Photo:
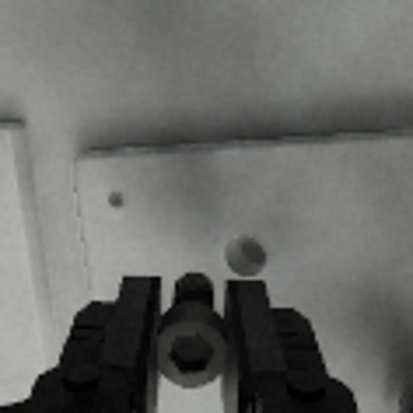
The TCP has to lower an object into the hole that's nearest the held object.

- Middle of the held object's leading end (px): [194, 290]
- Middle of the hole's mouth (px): [244, 256]
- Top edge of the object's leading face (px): [194, 271]
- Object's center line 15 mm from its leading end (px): [192, 321]
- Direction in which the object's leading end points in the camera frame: [0.05, -0.20, 0.98]
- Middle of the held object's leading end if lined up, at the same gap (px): [222, 274]
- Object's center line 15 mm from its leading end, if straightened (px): [162, 316]
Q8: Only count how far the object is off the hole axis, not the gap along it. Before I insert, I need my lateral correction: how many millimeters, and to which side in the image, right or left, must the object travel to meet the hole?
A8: 6.0 mm, right
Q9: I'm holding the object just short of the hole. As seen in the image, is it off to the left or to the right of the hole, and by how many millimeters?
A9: To the left, 6.0 mm
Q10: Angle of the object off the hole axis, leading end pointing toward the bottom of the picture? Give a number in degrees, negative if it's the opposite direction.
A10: -2
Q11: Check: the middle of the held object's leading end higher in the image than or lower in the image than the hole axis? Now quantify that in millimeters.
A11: 4.2 mm lower
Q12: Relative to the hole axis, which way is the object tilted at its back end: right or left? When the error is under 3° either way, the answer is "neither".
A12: Right
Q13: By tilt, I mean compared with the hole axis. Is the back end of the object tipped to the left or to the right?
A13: right
